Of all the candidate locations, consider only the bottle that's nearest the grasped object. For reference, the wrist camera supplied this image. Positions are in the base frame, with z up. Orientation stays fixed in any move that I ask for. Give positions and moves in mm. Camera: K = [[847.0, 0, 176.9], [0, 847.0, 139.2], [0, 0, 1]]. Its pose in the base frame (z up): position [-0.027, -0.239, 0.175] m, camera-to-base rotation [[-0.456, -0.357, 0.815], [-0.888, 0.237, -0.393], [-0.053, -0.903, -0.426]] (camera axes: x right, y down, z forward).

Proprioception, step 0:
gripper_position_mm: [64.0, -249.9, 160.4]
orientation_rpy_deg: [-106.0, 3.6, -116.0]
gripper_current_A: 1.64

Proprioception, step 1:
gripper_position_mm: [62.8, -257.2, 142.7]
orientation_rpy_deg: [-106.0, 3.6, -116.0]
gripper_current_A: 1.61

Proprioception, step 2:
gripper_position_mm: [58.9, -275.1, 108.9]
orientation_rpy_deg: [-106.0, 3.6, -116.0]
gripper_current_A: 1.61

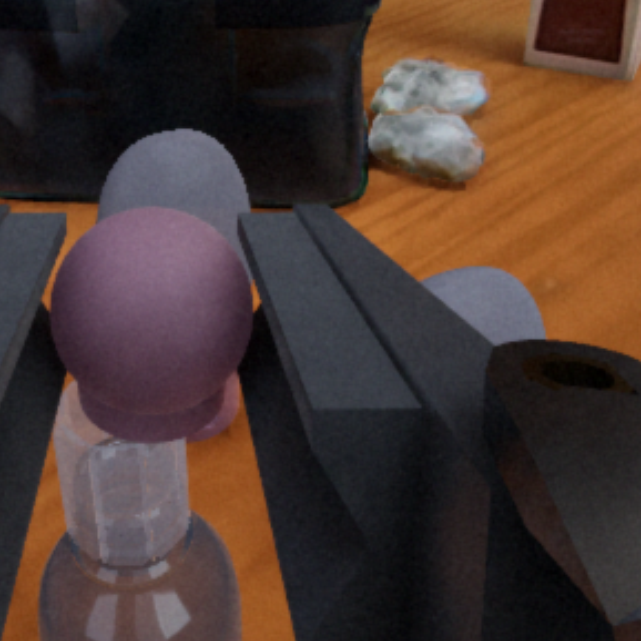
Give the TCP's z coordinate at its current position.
108.9
